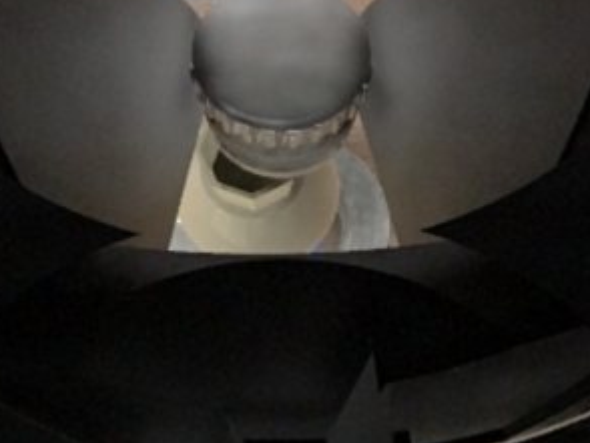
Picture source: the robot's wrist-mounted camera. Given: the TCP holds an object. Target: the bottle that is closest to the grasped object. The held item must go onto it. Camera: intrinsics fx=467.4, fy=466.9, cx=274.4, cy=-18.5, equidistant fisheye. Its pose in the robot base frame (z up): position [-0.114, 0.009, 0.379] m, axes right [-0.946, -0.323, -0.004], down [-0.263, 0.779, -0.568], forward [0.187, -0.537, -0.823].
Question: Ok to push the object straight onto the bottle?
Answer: No. Tilt the object's upper end 4.8° to the near side, pivoting on its leading end. Shift the object 0.8 cm left and 0.4 cm to the near side. Then guide it straight on.
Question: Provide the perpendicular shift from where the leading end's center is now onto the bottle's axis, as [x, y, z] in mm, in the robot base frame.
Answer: [5.9, 7.1, 0.0]
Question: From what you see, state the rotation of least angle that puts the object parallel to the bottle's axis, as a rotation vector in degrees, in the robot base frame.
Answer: [-4, -2, 0]
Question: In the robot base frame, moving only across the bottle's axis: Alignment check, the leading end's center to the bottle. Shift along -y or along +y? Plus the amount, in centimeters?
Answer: 0.7 cm +y
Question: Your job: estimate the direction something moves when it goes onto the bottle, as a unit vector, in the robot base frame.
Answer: [0.00, 0.00, -1.00]
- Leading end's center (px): (280, 110)
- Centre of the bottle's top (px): (249, 145)
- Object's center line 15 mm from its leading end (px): (280, 80)
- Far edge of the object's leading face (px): (274, 49)
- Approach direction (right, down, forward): [0.00, 0.57, 0.82]
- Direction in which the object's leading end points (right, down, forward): [0.01, 0.64, 0.77]
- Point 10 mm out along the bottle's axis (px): (247, 135)
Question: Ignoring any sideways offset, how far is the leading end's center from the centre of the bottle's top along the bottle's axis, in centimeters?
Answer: Unclear when looking along the axis: about 1.2 to 2.5 cm. A look from the side would settle it.
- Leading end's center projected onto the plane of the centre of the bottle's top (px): (280, 128)
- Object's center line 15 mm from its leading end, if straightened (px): (281, 86)
